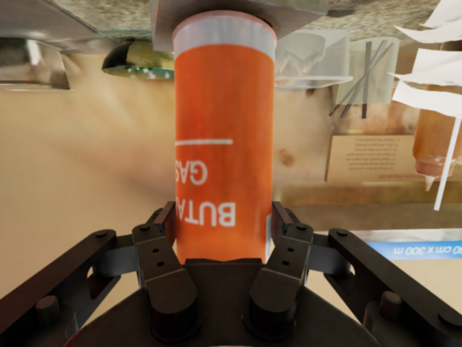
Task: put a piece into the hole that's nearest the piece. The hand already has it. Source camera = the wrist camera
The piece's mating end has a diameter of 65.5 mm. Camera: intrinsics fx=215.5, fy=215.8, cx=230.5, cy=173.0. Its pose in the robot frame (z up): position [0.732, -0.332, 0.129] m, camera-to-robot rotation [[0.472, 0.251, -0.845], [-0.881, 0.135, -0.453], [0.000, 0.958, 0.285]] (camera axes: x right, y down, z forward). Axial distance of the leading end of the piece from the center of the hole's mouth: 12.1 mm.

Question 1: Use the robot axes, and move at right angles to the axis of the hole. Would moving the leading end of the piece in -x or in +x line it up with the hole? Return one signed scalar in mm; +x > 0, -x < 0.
-15.8
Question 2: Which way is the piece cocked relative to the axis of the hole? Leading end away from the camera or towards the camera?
away
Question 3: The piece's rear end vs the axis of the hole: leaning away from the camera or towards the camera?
towards
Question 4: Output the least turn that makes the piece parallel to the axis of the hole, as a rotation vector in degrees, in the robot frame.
[6, -11, 0]
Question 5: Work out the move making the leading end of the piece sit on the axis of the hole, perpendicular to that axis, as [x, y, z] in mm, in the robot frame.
[-15.8, -8.5, 0.0]
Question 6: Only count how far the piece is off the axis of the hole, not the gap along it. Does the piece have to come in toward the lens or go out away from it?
out
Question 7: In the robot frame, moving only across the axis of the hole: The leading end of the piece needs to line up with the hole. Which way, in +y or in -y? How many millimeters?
8.5 mm -y
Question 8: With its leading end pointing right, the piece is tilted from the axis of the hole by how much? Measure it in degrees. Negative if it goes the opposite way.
1
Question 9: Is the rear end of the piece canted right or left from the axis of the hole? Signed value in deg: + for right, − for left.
-1
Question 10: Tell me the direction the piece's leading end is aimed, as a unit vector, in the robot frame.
[-0.19, -0.11, -0.98]
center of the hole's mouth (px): (225, 31)
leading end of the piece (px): (224, 43)
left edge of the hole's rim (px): (178, 31)
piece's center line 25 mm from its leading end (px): (224, 83)
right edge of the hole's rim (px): (271, 32)
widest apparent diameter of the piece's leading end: 104 px
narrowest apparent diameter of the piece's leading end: 56 px
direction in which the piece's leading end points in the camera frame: [0.01, -1.00, -0.07]
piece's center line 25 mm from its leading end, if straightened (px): (225, 85)
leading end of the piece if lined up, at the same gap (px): (225, 51)
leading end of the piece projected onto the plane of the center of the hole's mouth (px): (224, 22)
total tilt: 13 degrees
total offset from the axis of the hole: 17.9 mm
